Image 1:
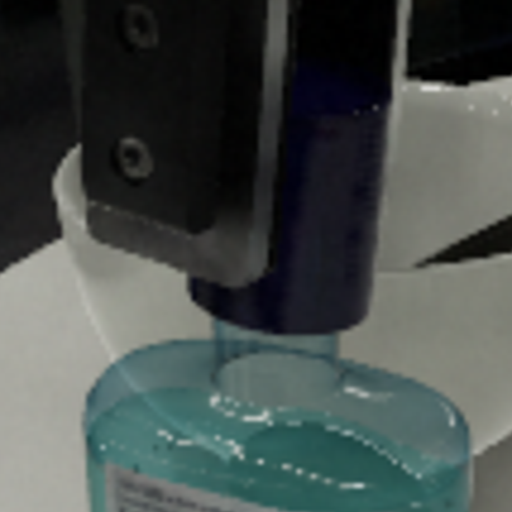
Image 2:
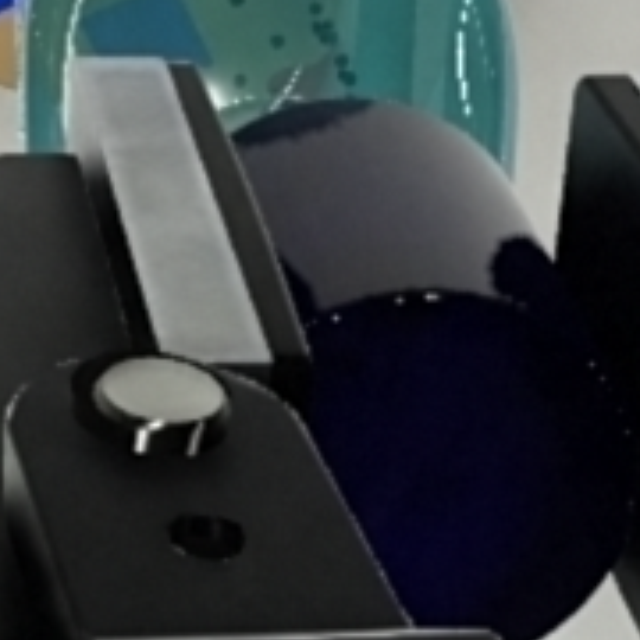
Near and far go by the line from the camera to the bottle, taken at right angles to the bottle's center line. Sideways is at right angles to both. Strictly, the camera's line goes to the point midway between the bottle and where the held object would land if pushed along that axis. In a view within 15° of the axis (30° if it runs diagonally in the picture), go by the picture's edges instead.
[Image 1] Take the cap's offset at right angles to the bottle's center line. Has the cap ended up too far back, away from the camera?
Yes

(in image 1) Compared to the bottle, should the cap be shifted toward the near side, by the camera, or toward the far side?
Toward the near side, 2 mm.

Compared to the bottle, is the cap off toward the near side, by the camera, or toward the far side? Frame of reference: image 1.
Toward the far side, 2 mm.

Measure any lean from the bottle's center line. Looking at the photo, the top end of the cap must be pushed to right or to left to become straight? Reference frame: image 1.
left

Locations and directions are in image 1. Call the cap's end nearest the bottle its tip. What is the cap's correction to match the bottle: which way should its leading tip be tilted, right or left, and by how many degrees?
Right, 7 degrees
